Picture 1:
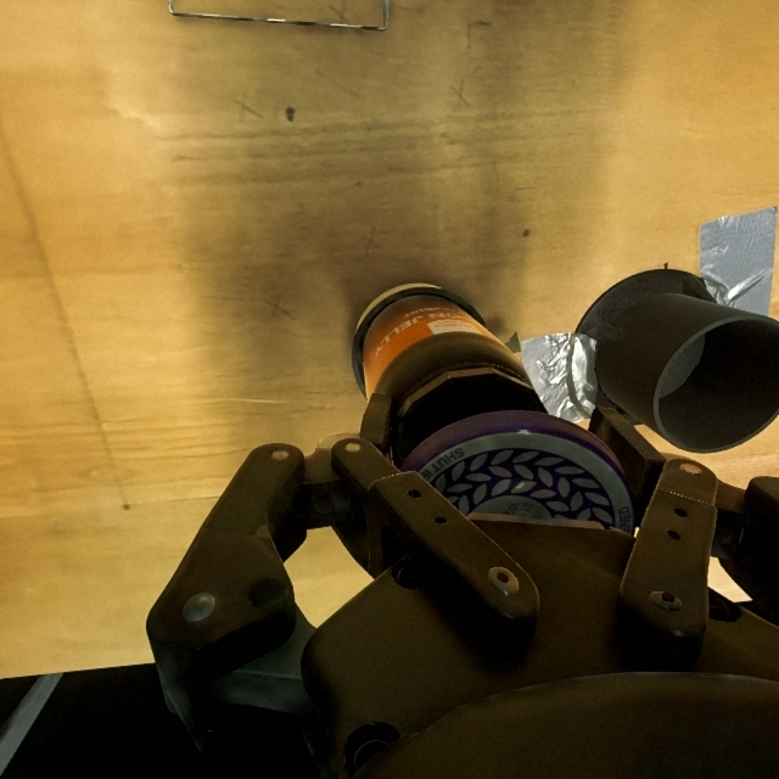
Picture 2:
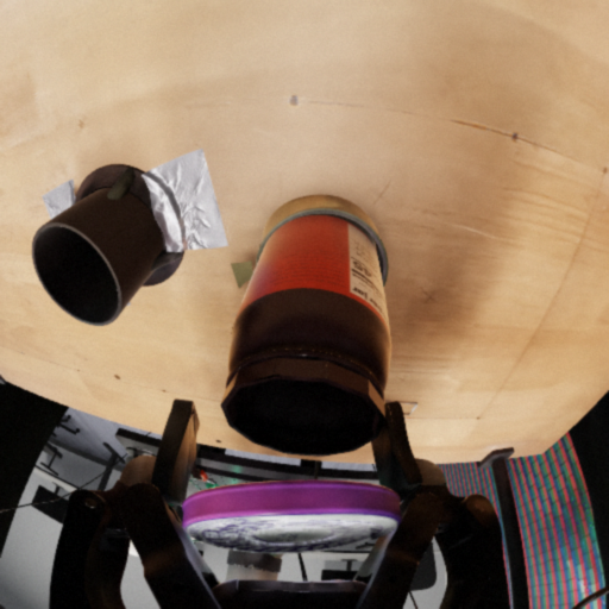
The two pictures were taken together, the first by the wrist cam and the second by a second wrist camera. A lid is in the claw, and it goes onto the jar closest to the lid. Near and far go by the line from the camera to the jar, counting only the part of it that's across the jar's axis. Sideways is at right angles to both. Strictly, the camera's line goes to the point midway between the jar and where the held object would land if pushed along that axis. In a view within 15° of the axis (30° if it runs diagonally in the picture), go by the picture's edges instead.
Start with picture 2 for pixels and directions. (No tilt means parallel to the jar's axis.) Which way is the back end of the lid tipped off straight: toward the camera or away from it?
The back end is tipped toward the camera.

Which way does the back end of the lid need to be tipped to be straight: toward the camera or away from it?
The back end needs to be tipped away from the camera.

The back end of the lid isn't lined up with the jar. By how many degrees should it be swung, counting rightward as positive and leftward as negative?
-9°

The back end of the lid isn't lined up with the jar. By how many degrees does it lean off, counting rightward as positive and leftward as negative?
+9°
